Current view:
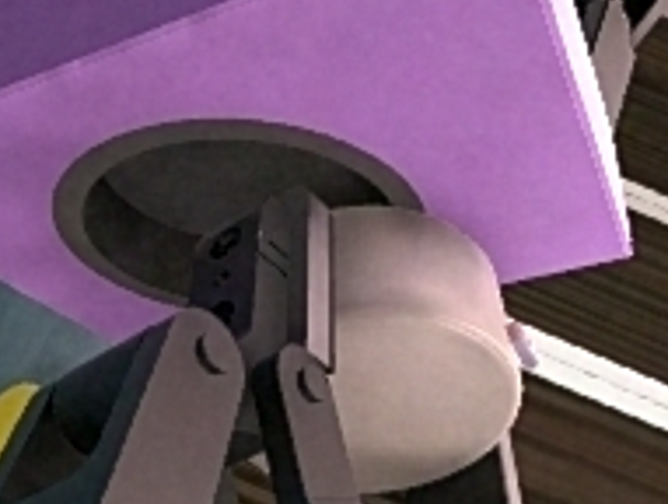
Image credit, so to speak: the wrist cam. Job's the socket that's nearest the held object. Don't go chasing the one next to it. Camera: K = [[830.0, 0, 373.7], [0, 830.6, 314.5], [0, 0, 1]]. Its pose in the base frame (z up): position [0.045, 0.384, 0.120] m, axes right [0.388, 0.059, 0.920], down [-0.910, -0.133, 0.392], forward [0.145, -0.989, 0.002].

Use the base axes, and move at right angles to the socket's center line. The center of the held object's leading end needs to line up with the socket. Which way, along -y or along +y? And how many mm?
14 mm +y

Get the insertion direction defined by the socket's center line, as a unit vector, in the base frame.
[0.87, -0.31, -0.37]

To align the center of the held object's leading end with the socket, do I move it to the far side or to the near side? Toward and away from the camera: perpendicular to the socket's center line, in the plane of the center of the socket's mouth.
Near side

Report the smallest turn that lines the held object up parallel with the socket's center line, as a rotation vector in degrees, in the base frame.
[6, -2, 16]

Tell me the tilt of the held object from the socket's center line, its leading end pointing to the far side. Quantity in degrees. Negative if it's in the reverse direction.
17

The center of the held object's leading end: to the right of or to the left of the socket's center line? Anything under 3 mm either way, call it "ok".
Right

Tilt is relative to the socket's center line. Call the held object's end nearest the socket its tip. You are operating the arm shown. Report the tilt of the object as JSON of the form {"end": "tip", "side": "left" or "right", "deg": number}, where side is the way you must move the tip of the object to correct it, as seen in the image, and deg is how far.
{"end": "tip", "side": "right", "deg": 2}

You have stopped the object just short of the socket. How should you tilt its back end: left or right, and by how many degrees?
Left, 2°
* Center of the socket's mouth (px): (245,236)
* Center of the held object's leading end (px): (363,309)
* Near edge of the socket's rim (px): (234,139)
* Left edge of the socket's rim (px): (85,233)
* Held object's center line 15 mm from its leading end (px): (368,367)
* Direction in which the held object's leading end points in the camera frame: [-0.08, -0.73, 0.68]
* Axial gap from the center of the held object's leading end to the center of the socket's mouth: 8 mm
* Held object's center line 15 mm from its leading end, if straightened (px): (364,378)
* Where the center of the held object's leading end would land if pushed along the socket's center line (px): (362,274)
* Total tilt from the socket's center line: 17 degrees
